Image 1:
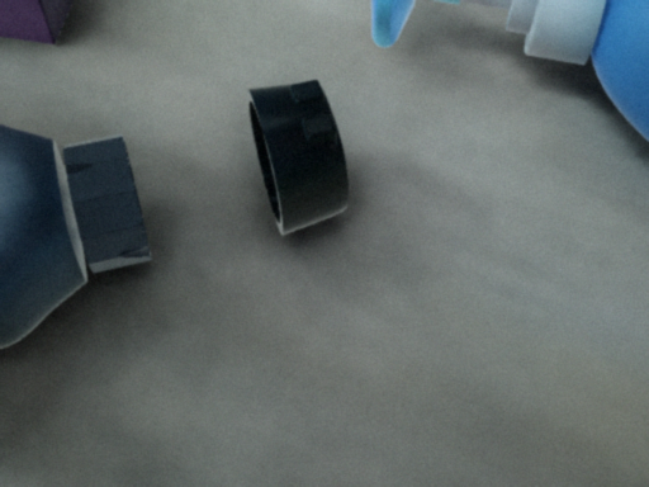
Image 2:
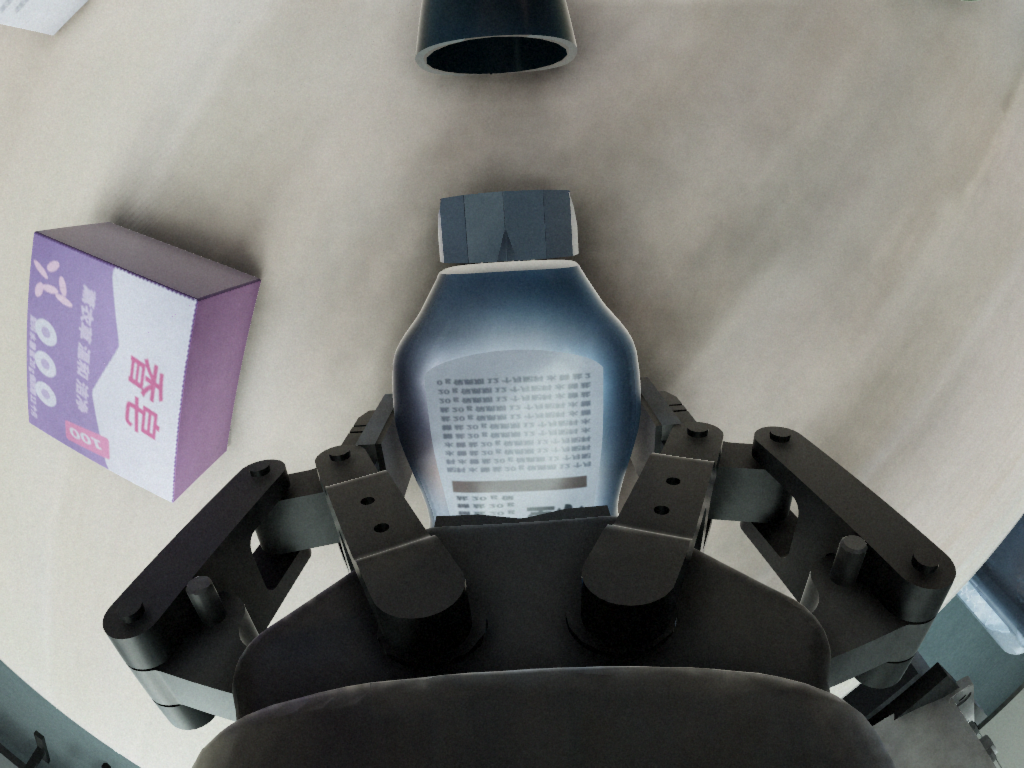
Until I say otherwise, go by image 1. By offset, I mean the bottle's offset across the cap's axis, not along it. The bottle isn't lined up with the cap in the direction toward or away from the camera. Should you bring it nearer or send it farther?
Nearer

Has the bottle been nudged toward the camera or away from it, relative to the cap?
Away from it

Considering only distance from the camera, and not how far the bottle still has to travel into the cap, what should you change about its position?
Move it closer to the camera

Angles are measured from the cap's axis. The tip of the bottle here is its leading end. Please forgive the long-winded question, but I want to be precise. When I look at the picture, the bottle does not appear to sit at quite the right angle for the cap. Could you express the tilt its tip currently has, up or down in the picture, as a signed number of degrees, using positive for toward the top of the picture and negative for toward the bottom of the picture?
-2°

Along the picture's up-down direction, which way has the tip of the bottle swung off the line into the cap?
Downward

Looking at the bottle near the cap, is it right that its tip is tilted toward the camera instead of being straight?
No

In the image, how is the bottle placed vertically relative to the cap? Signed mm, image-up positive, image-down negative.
-1 mm

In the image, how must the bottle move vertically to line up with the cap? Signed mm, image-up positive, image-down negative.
+1 mm
